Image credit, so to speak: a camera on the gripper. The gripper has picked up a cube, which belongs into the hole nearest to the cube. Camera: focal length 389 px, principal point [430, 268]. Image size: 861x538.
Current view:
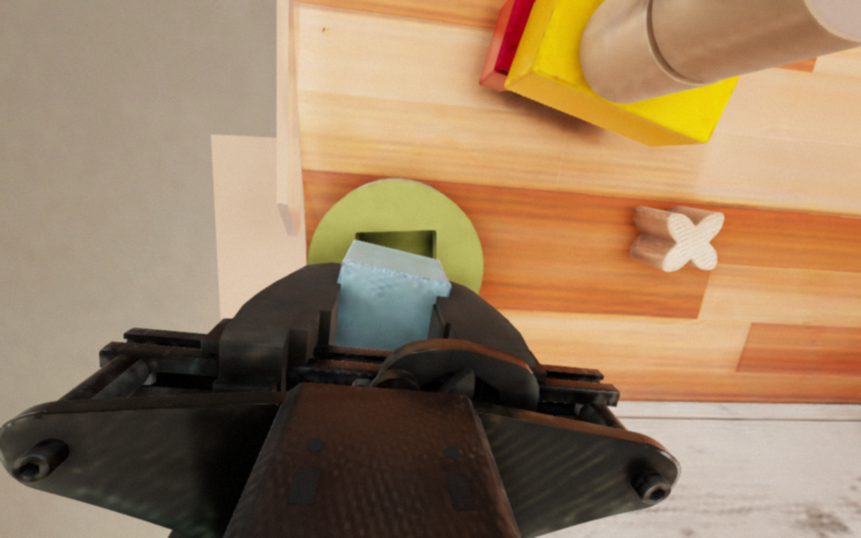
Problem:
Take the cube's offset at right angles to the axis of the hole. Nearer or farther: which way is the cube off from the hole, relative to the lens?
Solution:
Nearer

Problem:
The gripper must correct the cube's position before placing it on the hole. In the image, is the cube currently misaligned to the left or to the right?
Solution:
To the left

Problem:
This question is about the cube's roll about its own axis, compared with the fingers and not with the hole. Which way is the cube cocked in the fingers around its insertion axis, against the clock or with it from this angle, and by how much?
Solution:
With the clock, 7°

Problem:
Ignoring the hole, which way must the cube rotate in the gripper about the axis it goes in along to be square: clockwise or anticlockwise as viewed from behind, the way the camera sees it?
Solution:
anticlockwise

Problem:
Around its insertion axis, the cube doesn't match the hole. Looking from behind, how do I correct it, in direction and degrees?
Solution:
Counter-clockwise by 16°

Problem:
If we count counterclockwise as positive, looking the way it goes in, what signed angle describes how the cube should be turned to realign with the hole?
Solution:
16°

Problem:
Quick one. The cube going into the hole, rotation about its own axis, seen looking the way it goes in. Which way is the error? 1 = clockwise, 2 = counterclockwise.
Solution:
1
